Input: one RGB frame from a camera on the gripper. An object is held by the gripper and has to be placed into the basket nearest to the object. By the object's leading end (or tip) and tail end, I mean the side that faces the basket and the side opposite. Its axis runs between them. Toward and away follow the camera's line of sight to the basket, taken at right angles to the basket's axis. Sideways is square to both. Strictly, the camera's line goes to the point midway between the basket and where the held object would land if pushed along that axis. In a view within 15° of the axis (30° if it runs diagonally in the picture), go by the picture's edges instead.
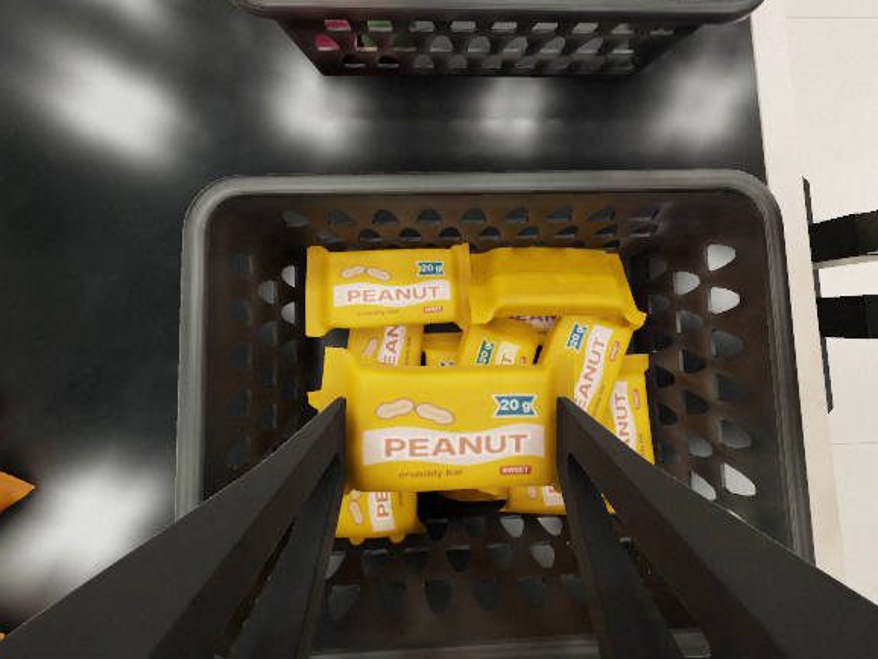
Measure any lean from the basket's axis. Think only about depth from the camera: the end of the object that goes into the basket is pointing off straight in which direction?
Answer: Toward the camera
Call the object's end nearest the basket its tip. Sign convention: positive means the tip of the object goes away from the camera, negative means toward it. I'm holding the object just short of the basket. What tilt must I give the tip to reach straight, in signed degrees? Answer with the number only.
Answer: 6.5
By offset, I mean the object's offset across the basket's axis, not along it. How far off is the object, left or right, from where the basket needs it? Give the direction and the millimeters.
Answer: 15 mm left
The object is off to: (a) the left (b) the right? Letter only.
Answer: a
